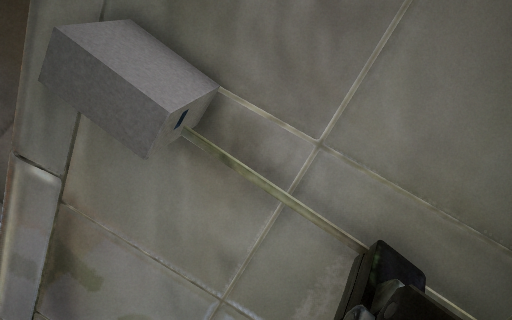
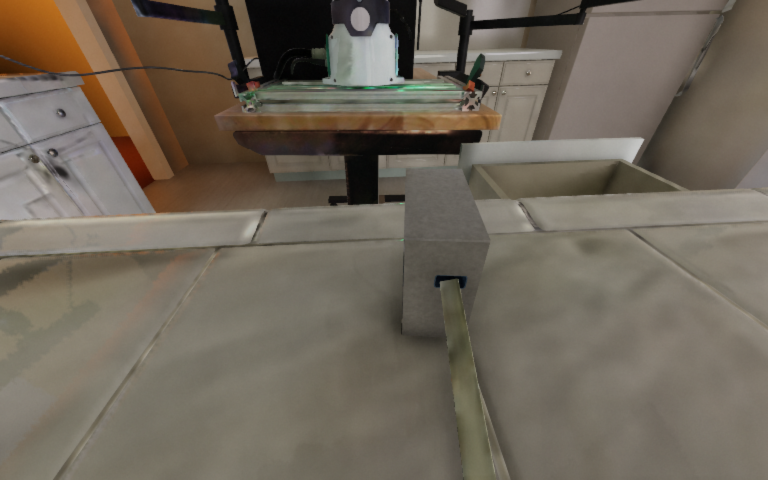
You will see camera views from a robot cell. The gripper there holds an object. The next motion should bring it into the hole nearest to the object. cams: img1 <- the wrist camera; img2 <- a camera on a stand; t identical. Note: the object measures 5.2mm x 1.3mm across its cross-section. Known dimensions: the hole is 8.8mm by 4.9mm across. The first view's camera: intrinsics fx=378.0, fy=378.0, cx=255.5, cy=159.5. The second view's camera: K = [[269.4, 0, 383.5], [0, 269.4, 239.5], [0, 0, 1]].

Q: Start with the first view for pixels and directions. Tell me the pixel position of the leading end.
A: (182, 129)
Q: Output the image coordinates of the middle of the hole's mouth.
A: (181, 119)
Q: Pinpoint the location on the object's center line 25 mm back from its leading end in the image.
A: (238, 166)
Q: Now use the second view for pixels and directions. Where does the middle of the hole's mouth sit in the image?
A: (450, 281)
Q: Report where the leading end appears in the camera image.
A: (449, 281)
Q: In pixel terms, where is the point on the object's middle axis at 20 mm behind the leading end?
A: (459, 350)
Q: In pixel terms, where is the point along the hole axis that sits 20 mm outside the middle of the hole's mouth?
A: (460, 342)
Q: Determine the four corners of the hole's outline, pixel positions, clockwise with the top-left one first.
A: (436, 275), (466, 276), (464, 288), (434, 287)
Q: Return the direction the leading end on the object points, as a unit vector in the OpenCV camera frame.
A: [0.06, -0.66, 0.75]
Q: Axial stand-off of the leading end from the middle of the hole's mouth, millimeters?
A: 3.3 mm
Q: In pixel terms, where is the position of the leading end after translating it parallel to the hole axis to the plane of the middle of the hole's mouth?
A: (447, 273)
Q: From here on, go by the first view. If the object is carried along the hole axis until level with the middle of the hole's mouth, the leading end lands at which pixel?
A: (175, 124)
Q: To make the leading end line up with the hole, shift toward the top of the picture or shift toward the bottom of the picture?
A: up
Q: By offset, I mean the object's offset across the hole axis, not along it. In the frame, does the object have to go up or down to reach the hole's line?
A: It has to go up in the frame.
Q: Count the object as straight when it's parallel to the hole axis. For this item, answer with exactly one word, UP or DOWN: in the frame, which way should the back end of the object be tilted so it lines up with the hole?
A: DOWN
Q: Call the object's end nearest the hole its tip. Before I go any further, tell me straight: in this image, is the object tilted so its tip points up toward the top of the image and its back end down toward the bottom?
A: No
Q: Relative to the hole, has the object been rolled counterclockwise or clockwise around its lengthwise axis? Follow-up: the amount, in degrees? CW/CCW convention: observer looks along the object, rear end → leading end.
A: 18° counterclockwise
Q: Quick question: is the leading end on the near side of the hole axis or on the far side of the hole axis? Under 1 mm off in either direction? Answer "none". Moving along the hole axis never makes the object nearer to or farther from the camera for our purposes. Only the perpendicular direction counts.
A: near side
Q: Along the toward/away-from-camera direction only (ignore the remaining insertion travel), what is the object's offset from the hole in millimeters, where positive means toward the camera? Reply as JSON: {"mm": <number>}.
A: {"mm": 2.4}
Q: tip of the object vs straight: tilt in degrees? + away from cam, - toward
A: -4°
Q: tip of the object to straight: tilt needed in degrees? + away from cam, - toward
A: +4°
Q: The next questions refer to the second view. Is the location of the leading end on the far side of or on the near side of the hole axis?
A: near side
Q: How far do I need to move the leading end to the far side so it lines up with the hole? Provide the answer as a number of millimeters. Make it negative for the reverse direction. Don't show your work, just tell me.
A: 3.7
